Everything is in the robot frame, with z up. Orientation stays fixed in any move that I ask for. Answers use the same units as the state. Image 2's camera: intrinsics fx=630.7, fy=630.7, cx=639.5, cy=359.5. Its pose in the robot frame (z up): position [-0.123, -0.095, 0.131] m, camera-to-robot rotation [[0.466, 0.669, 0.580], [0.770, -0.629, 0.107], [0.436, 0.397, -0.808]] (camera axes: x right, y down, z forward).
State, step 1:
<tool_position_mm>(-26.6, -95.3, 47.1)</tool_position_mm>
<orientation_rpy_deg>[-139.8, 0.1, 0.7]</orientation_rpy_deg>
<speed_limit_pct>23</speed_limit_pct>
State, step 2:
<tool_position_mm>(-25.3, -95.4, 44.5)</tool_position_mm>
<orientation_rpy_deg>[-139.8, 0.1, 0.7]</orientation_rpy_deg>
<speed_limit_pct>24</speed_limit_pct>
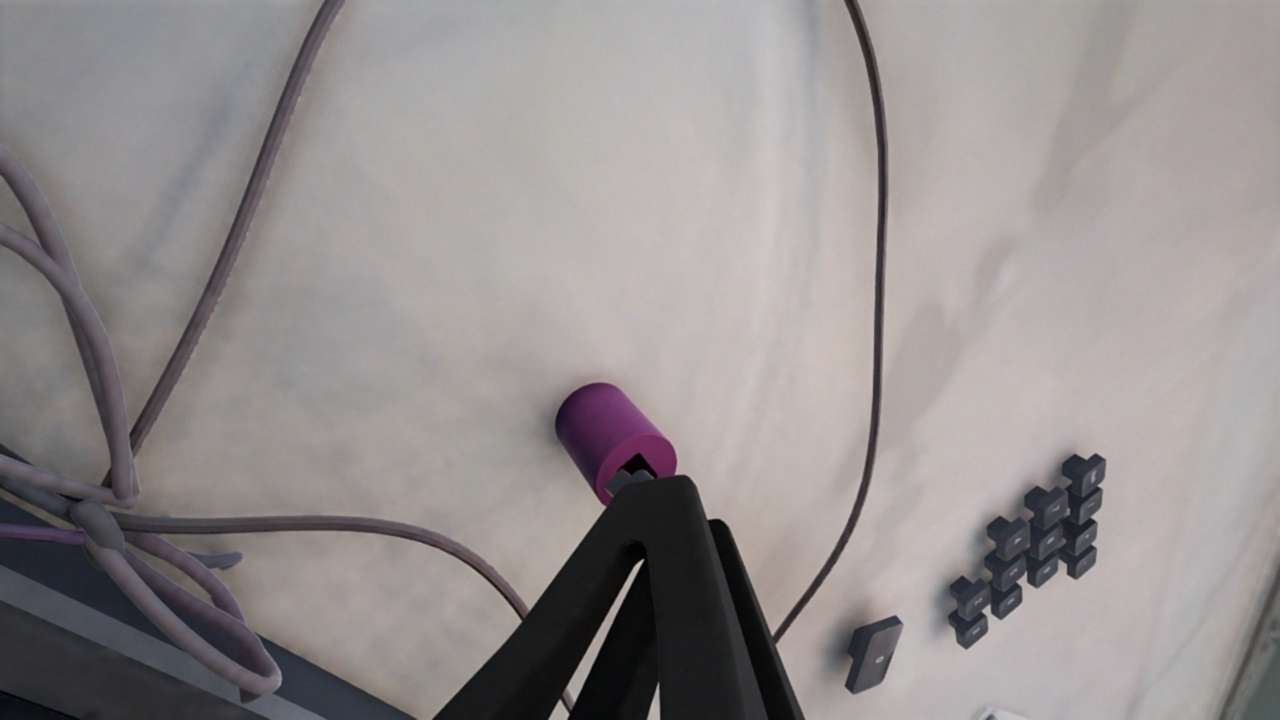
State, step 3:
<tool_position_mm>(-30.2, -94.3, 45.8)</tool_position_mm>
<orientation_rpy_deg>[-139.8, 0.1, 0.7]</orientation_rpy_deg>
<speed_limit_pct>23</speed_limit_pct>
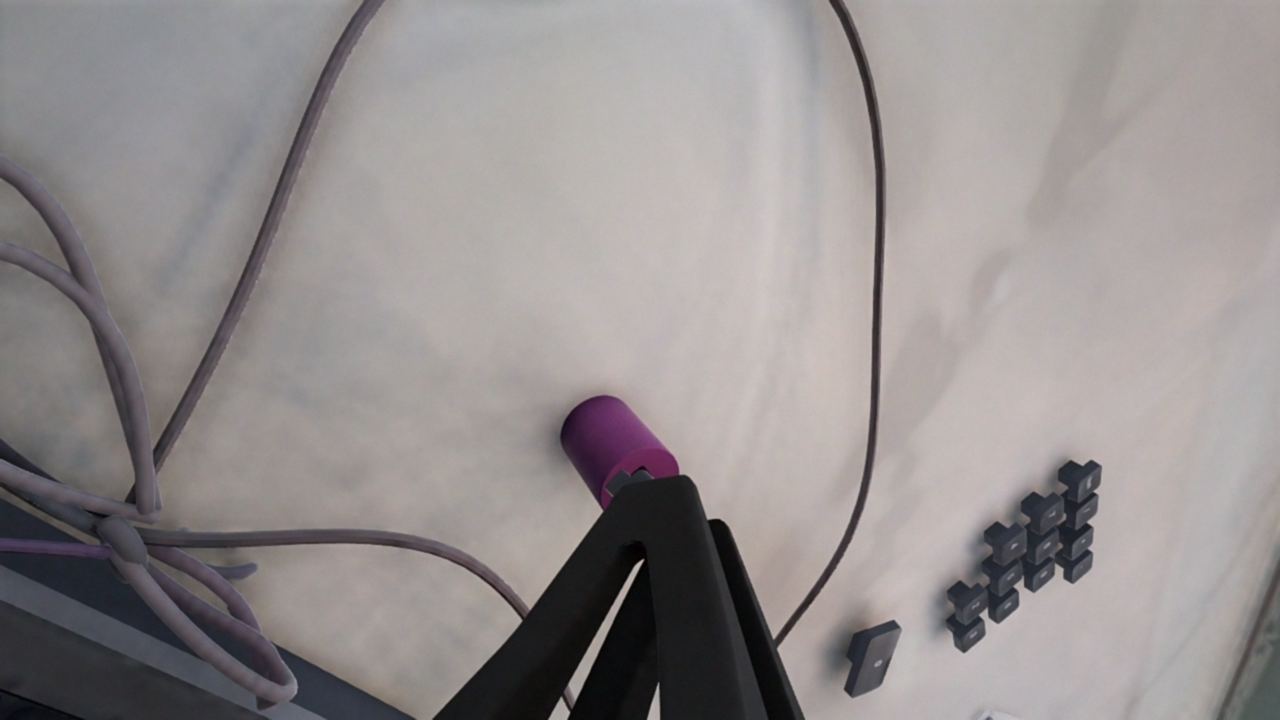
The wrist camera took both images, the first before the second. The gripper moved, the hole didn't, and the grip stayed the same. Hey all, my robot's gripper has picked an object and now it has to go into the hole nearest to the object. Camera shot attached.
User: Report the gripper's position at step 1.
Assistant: (-26.6, -95.3, 47.1)
